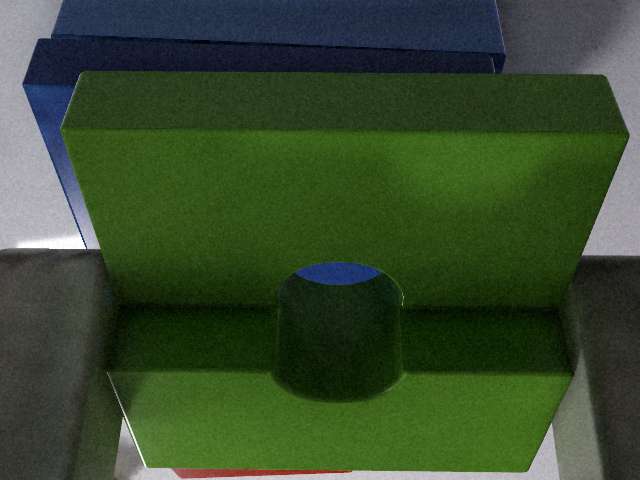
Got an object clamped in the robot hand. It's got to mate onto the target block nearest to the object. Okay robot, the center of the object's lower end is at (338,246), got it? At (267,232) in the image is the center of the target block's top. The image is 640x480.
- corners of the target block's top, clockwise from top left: (16,81), (504,98), (430,330), (111,321)
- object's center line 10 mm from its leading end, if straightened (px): (338,308)
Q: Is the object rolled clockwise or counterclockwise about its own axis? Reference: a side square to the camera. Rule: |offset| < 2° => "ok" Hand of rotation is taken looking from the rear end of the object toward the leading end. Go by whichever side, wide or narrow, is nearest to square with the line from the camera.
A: ok
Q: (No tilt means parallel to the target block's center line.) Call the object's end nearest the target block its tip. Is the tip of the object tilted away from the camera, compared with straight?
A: Yes
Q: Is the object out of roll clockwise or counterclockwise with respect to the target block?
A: counterclockwise
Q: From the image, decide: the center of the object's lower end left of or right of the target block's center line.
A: right
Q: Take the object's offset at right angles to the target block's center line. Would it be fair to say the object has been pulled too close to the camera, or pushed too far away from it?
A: pulled
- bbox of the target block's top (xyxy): [16, 81, 504, 330]
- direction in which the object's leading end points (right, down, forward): [0.01, -0.75, 0.66]
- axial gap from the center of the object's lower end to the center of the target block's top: 18.6 mm
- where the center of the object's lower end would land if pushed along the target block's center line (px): (338,148)
